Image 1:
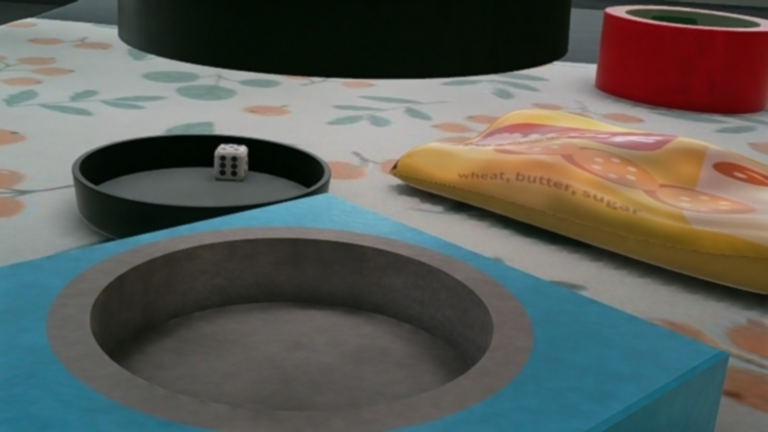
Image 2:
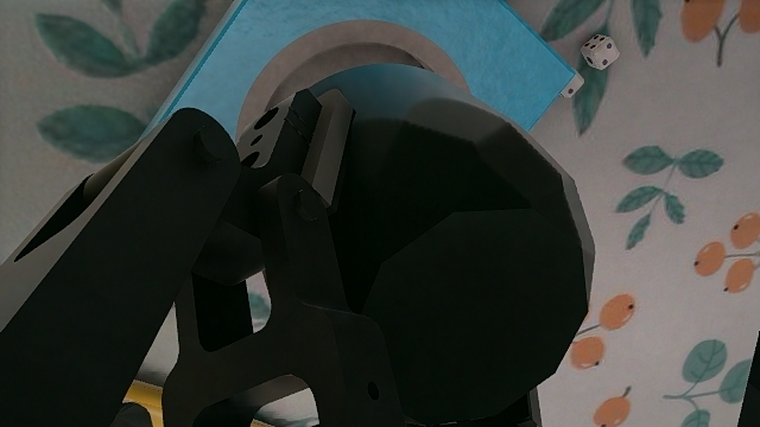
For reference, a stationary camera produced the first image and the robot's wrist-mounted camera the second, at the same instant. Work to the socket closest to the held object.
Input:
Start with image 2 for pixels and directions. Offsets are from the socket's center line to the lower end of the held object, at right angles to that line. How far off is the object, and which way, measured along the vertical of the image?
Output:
3.0 mm toward the top
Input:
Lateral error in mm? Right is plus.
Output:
-7.3 mm
